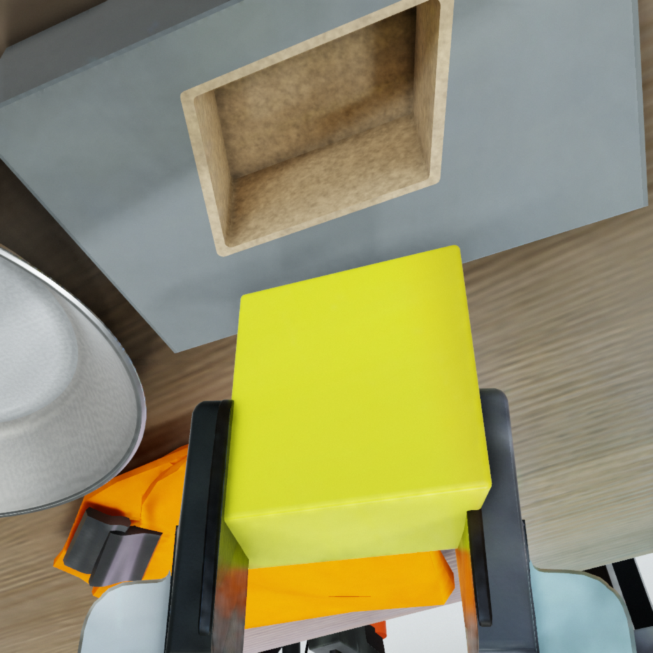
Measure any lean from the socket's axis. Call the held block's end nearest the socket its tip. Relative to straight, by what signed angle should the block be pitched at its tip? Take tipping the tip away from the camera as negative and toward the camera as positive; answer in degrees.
-9°
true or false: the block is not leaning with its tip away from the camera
true
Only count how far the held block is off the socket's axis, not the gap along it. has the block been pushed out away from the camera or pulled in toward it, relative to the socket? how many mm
pushed out away from the camera, 23.2 mm
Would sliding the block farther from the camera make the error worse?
Yes
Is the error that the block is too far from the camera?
Yes
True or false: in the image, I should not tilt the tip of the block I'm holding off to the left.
False
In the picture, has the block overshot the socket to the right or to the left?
It has overshot to the right.
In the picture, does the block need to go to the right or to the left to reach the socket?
It needs to go to the left.
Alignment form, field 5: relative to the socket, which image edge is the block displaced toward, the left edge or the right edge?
Right edge
